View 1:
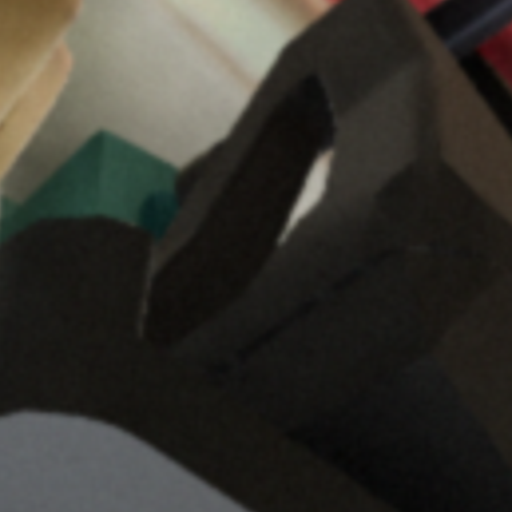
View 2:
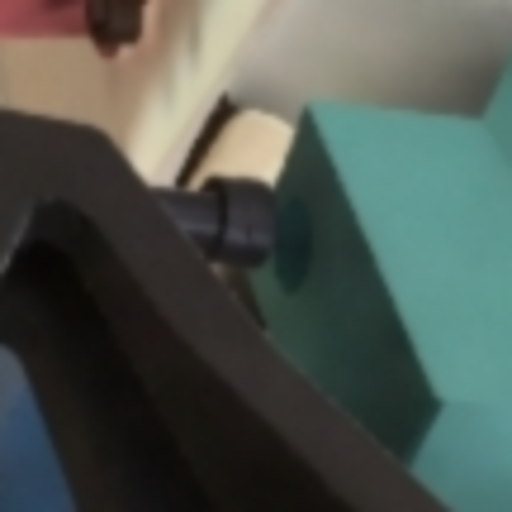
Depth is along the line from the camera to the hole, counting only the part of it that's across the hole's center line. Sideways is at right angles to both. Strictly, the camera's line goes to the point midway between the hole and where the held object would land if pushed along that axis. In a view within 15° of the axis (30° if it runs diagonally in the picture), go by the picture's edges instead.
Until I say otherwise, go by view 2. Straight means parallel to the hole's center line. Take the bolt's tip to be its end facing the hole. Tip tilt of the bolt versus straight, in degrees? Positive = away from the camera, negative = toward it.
+4°
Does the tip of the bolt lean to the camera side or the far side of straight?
It leans to the far side, by 4°.
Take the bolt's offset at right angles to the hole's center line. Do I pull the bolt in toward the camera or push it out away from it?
Pull it in toward the camera, 0.9 mm.
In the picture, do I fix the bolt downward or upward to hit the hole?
Fix it downward in the picture.
